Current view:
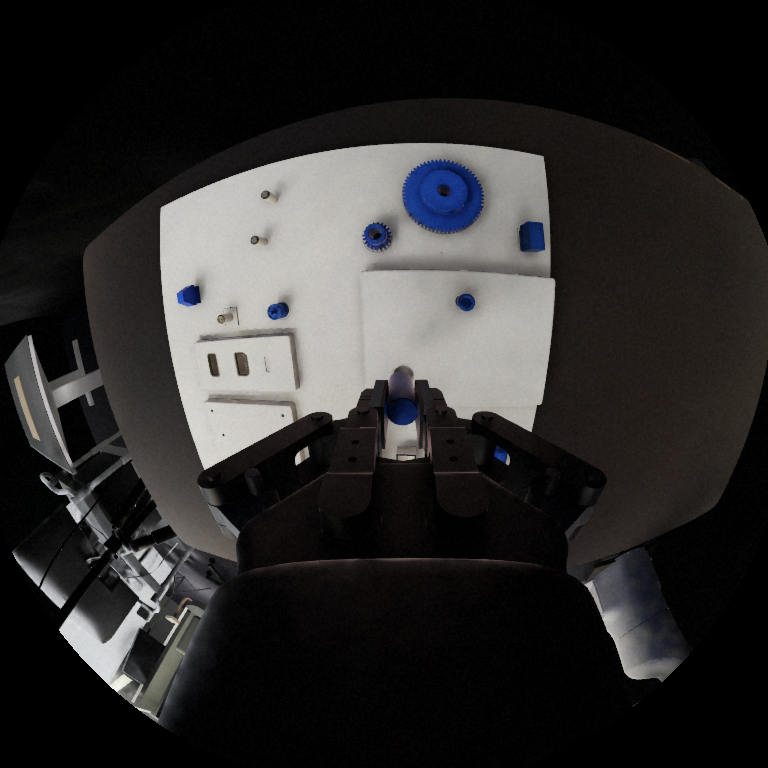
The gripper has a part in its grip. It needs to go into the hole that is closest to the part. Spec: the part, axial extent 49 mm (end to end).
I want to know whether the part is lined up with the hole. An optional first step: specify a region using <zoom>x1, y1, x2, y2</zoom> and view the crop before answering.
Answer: <zoom>360, 340, 460, 440</zoom>
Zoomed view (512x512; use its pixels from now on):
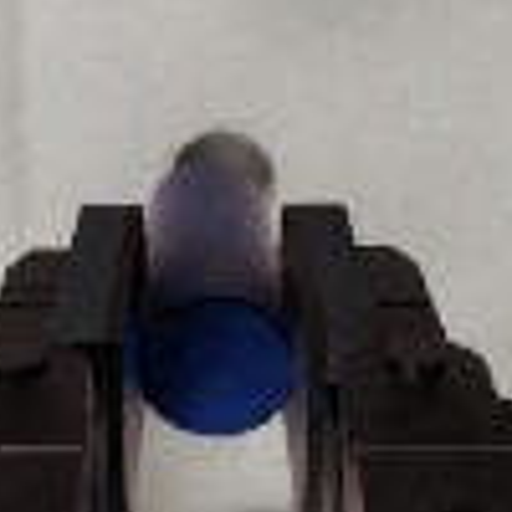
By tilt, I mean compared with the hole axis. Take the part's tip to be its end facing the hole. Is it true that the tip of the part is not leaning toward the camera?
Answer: Yes
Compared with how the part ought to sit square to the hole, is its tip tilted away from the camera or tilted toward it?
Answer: Away from the camera
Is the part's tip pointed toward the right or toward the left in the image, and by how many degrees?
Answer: Toward the left, 4°
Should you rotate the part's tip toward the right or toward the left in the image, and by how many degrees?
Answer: Toward the right, 4°
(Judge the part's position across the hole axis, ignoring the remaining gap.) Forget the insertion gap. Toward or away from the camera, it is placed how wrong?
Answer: Too much toward the camera
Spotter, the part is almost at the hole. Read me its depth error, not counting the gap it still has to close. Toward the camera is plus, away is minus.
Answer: +6.2 mm
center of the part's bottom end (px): (208, 216)
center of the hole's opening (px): (222, 183)
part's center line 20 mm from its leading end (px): (211, 268)
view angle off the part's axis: 18°
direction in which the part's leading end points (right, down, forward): [0.04, -0.31, 0.95]
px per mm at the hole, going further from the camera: 6.2
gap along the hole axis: 32.6 mm
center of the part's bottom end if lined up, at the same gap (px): (210, 261)
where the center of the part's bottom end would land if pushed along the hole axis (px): (220, 144)
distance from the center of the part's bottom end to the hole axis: 6.3 mm
